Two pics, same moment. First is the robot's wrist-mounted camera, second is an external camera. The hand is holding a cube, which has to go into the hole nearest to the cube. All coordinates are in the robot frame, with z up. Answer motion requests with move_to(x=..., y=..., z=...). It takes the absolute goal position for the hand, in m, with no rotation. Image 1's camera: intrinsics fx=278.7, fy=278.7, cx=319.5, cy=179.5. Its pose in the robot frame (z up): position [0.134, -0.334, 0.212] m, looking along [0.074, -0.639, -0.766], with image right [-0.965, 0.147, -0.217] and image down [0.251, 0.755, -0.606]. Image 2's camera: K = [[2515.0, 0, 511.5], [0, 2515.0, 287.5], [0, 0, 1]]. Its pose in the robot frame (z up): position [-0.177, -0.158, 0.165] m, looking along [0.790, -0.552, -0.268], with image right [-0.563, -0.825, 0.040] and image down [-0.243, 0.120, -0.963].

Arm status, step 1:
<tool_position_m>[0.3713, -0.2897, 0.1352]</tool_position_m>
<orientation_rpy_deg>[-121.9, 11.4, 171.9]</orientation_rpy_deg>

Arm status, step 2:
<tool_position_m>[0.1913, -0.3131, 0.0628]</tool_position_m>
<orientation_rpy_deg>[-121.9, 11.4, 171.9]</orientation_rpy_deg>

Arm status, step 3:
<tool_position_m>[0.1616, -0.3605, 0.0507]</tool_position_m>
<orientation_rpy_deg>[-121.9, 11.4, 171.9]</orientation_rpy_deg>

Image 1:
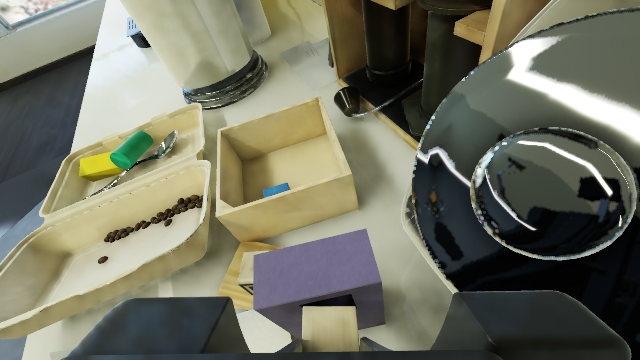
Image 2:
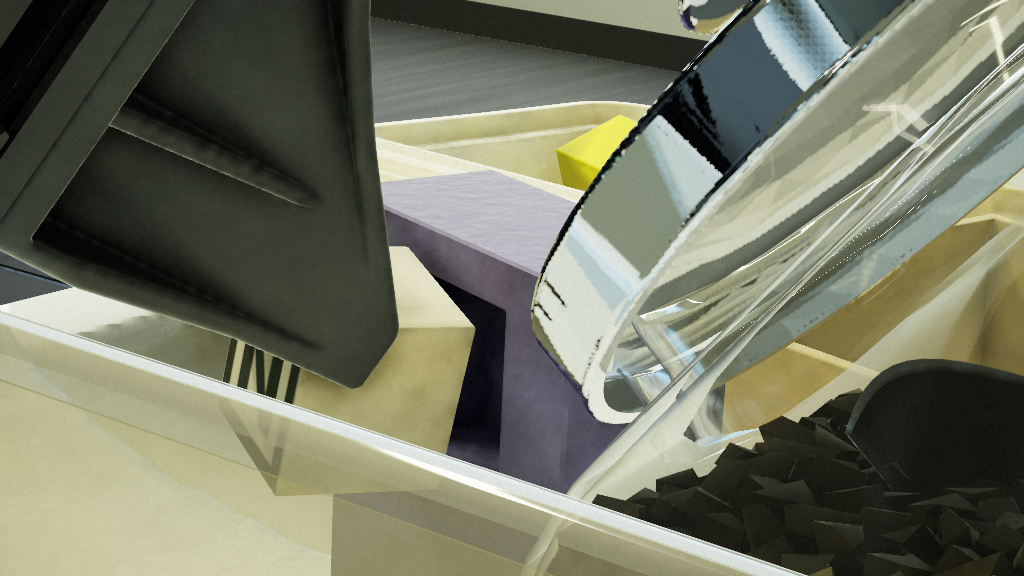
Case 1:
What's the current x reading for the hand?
0.1616
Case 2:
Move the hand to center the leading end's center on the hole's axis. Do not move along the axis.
move_to(x=0.1604, y=-0.3605, z=0.0487)
